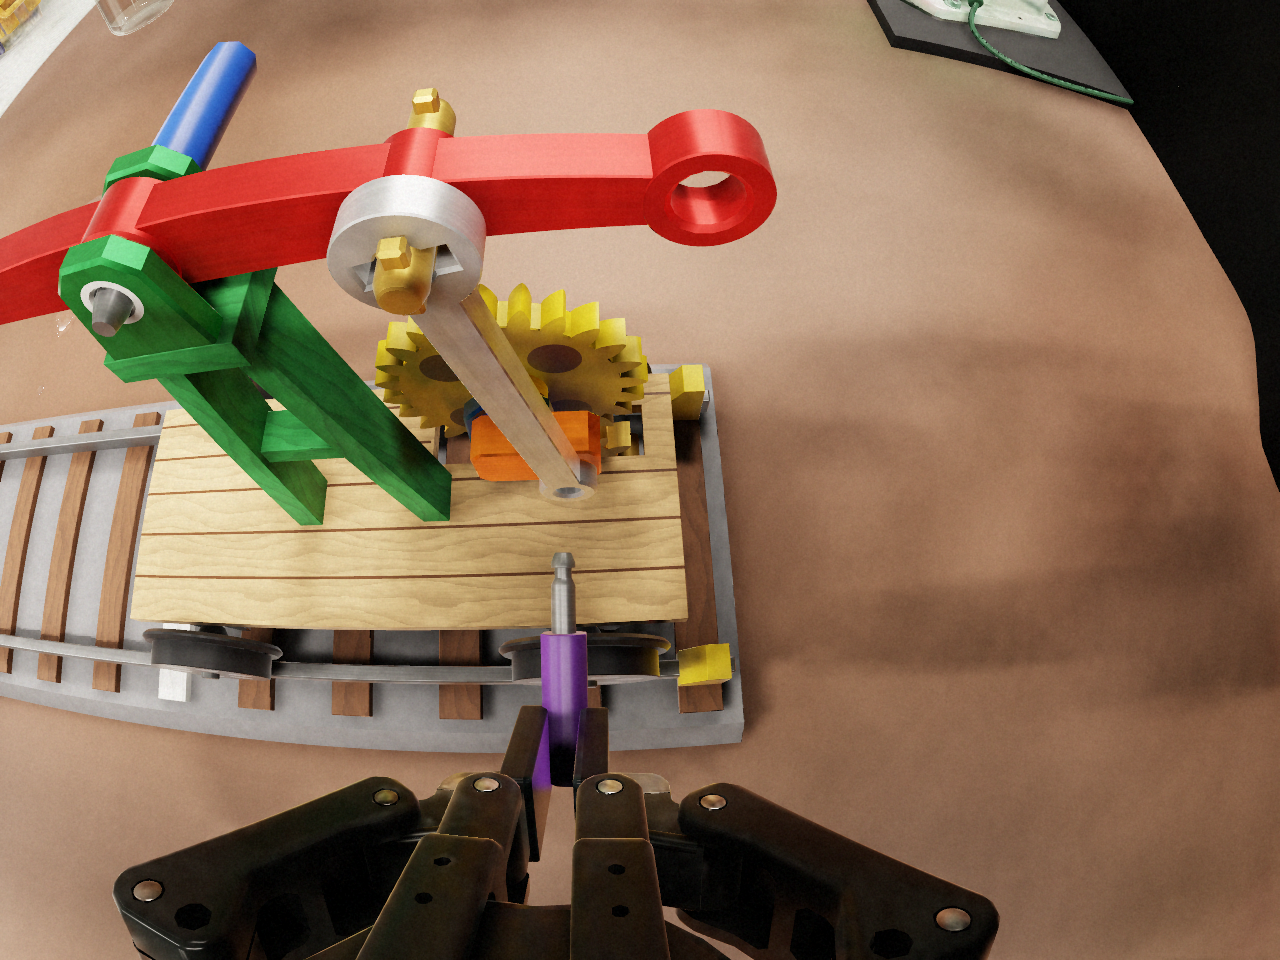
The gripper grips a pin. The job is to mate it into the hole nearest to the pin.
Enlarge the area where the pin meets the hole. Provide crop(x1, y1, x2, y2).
crop(400, 440, 690, 730)
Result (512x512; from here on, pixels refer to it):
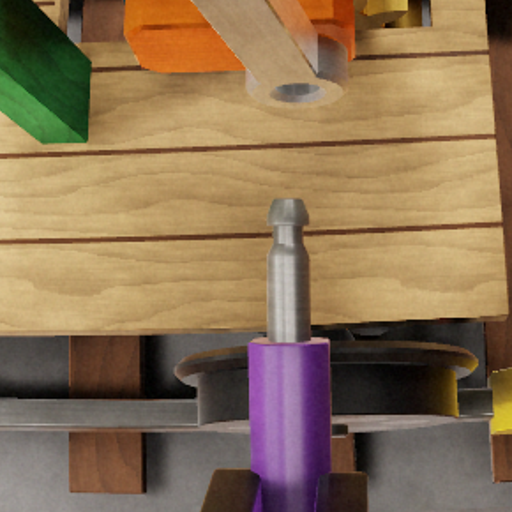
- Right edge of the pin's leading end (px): (306, 198)
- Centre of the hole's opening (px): (297, 92)
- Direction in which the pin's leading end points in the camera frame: [-0.01, -0.99, 0.13]
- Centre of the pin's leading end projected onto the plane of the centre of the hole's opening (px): (285, 84)
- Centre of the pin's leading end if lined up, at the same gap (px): (300, 204)
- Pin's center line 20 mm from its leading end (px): (289, 342)

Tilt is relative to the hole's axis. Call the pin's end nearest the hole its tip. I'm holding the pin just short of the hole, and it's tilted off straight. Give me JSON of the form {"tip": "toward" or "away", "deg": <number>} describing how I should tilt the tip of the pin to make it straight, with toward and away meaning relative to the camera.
{"tip": "away", "deg": 13}
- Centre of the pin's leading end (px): (287, 198)

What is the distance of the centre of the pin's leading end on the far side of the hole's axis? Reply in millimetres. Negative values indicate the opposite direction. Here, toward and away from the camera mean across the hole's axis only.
-3.6

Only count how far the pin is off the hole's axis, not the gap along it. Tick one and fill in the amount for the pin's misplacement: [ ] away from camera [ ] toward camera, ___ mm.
Toward camera, 3.6 mm
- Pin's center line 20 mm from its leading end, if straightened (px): (292, 342)
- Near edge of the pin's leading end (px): (287, 198)
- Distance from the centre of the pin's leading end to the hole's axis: 4.0 mm
